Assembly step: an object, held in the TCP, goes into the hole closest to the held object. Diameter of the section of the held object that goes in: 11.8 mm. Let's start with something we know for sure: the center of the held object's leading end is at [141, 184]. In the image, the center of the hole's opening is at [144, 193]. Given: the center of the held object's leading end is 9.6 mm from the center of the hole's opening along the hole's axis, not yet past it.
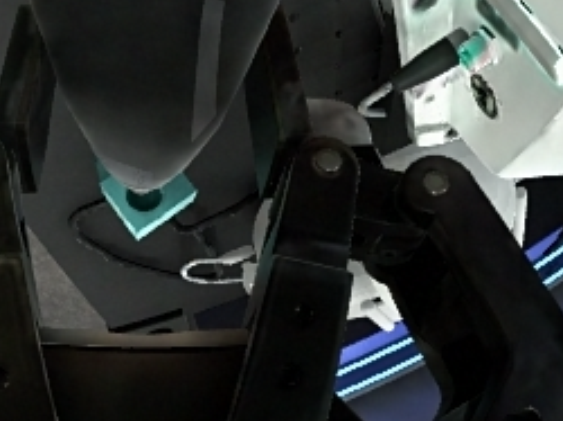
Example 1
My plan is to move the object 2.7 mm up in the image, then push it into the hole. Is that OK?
No. That move goes the wrong way. Shift the object 2.7 mm down in the image. Then guide it straight in.
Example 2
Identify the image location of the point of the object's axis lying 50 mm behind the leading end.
[143, 155]
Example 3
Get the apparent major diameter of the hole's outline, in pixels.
38 px
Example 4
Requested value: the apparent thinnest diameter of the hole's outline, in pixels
36 px
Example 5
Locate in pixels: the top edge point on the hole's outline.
[143, 175]
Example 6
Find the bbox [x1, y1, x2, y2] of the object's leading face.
[129, 173, 152, 194]
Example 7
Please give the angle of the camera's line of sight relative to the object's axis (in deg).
13°
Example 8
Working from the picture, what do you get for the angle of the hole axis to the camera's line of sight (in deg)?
10°
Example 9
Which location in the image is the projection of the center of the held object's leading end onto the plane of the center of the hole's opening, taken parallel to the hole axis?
[140, 187]
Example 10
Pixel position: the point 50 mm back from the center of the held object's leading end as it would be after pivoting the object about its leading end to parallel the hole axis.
[141, 158]
